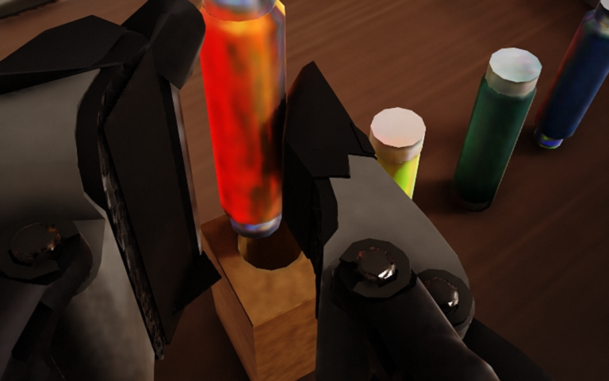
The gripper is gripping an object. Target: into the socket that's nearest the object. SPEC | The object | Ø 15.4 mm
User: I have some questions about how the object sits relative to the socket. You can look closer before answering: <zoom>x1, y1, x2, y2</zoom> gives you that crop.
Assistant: <zoom>80, 20, 380, 320</zoom>
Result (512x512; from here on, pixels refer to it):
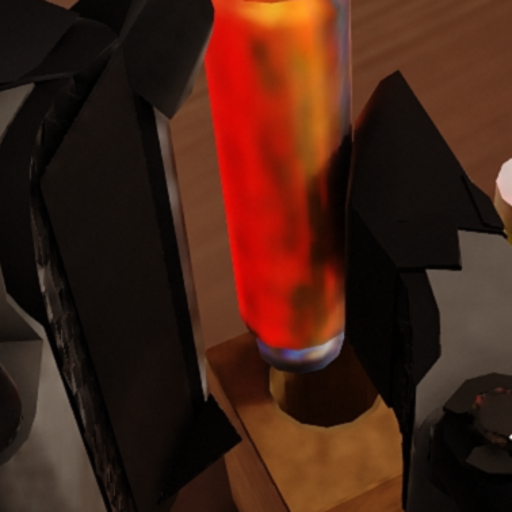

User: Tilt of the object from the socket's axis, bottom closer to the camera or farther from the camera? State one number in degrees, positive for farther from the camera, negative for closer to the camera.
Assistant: -5.2

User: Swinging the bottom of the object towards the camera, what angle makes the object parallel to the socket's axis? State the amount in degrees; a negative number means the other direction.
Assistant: -5.2

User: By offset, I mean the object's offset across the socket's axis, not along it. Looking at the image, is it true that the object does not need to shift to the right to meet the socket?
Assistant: No

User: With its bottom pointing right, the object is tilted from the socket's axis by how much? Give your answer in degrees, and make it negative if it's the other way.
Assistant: +0.4

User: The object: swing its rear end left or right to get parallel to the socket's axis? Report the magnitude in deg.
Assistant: 0.4 deg right

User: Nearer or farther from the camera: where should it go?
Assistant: nearer

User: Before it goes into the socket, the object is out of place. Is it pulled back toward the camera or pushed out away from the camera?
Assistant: Pushed out

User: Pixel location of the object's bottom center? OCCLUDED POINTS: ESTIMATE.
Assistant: (300, 339)

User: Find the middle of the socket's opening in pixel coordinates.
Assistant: (325, 377)

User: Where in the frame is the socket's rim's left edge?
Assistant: (268, 380)

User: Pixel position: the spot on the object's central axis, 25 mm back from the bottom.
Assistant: (290, 206)

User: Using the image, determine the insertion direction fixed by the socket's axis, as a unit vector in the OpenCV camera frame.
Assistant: [-0.03, 0.60, 0.80]

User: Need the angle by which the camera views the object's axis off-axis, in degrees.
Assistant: 39.4

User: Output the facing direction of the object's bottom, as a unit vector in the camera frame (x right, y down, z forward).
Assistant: [-0.01, 0.67, 0.74]

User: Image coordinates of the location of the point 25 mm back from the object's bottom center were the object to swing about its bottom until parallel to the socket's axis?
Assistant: (292, 220)

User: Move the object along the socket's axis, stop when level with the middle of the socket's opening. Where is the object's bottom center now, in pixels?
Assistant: (301, 361)
